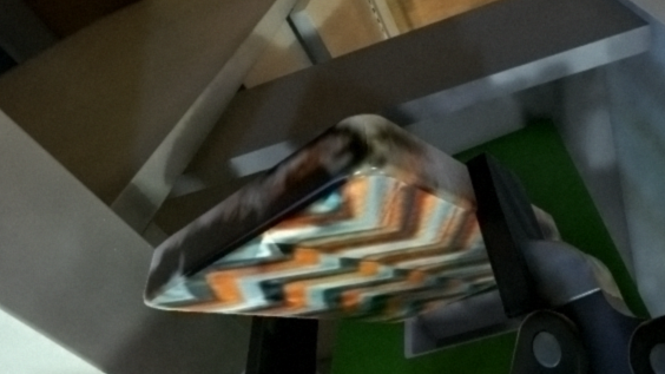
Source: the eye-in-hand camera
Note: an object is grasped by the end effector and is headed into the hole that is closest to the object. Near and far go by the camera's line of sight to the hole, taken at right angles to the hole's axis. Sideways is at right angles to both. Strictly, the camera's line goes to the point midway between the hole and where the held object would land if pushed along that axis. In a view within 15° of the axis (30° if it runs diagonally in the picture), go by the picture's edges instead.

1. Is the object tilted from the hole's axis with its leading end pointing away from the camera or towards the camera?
Away

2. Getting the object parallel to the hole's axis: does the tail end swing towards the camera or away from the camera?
Away

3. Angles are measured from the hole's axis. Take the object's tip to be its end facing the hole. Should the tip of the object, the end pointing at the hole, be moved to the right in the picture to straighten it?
No

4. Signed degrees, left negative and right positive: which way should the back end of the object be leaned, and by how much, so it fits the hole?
+19°

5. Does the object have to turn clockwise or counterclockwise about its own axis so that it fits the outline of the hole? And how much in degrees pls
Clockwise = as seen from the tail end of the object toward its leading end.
0 deg

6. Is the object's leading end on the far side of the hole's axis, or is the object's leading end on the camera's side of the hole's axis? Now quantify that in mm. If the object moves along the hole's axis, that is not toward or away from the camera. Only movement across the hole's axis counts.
Far side, 1 mm

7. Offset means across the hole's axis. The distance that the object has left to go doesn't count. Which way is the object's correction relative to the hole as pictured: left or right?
Left
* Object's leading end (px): (472, 272)
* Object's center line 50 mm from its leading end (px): (392, 253)
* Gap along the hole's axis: 28 mm
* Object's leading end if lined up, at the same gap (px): (470, 276)
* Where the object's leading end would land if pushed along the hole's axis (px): (498, 307)
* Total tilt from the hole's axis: 22 deg
